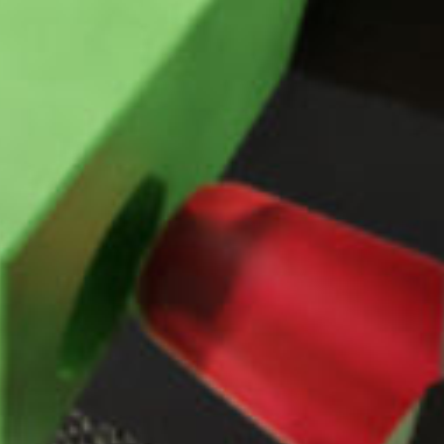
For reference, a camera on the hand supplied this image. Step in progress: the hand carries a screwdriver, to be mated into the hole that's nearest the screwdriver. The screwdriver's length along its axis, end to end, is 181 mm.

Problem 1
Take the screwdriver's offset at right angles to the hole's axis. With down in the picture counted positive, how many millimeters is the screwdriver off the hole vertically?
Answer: -6.1 mm

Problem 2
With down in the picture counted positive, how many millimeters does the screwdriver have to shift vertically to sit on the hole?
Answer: 6.1 mm

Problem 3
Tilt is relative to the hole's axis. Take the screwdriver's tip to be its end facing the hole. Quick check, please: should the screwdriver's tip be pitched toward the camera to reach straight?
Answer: No

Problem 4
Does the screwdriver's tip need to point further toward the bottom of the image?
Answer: Yes

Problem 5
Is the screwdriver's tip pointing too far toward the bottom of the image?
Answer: No

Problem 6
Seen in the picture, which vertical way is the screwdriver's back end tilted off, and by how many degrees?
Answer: Down, 6°
